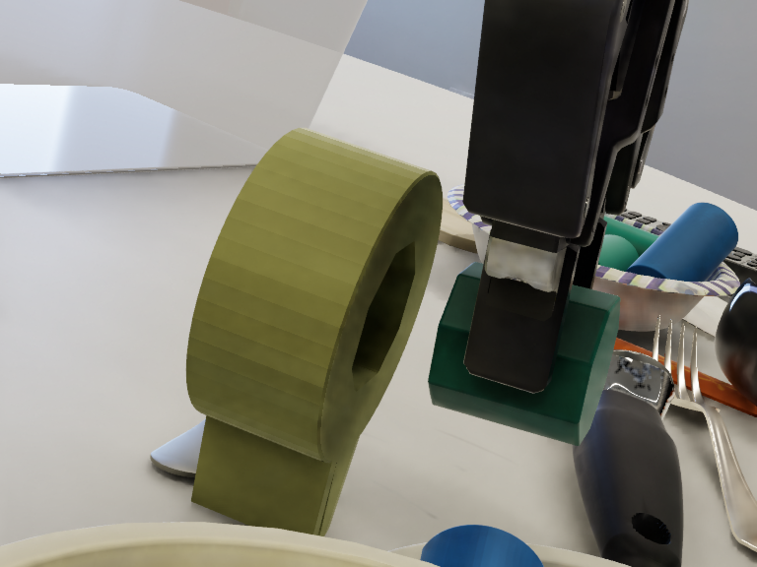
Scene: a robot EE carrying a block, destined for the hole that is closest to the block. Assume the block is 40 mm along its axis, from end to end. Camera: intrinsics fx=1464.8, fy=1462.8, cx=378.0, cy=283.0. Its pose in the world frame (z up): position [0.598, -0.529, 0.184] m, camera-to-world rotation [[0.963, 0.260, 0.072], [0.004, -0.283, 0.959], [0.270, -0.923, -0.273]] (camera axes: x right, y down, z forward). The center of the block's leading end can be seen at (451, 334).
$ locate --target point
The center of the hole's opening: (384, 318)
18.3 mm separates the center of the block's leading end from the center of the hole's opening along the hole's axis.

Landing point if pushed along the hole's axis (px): (387, 310)

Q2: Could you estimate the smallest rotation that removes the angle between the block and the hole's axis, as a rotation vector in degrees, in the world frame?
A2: [2, 5, 0]

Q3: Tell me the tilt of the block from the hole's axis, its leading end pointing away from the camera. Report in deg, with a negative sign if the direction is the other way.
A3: 2

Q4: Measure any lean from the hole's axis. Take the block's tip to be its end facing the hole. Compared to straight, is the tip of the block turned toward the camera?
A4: No
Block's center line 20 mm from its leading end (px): (524, 354)
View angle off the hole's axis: 78 deg

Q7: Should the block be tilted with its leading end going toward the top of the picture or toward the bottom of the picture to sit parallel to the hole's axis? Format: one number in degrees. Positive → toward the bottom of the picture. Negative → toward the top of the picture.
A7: -5

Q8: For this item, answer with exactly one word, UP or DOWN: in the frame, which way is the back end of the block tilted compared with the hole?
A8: UP

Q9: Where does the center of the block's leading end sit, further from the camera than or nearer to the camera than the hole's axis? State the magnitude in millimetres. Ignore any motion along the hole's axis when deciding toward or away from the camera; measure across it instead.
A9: 0.6 mm nearer
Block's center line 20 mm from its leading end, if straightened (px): (522, 360)
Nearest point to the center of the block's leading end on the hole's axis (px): (448, 342)

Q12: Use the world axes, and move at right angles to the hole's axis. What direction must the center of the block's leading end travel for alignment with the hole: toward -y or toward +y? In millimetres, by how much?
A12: 0.1 mm -y
